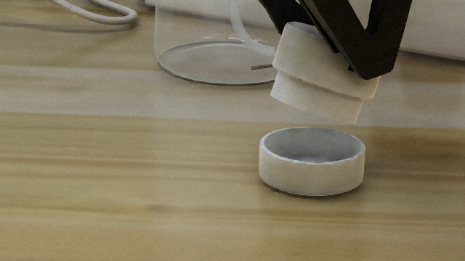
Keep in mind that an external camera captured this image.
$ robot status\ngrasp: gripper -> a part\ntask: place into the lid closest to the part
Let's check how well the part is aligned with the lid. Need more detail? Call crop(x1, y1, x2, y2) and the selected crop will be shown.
crop(230, 10, 400, 180)
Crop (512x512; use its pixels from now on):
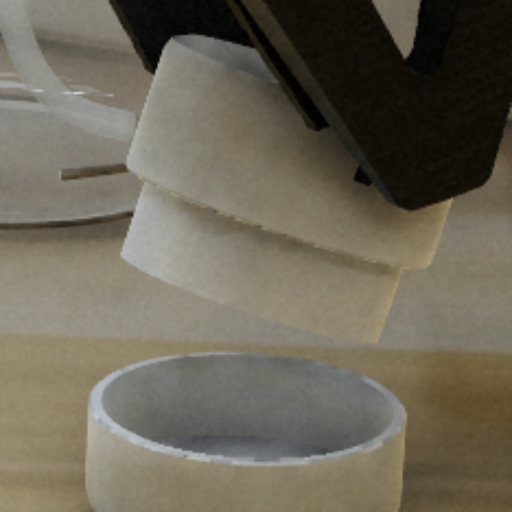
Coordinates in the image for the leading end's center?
(249, 296)
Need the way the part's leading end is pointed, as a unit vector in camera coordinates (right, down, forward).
[-0.31, 0.94, 0.14]
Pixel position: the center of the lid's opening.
(247, 405)
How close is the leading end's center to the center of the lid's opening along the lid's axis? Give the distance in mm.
10 mm
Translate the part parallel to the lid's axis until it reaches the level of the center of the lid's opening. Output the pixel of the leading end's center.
(244, 386)
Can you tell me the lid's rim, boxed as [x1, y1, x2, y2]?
[102, 354, 391, 458]
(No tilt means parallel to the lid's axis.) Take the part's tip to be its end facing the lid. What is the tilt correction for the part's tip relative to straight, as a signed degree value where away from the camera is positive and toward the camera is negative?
+13°
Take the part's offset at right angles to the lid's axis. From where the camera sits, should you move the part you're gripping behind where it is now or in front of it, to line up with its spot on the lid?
In front
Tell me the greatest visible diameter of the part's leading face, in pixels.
272 px
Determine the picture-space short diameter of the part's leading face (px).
31 px
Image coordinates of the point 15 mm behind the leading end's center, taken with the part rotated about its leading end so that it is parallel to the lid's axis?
(256, 162)
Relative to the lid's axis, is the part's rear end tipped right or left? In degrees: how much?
Right, 16°
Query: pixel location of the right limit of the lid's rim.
(394, 413)
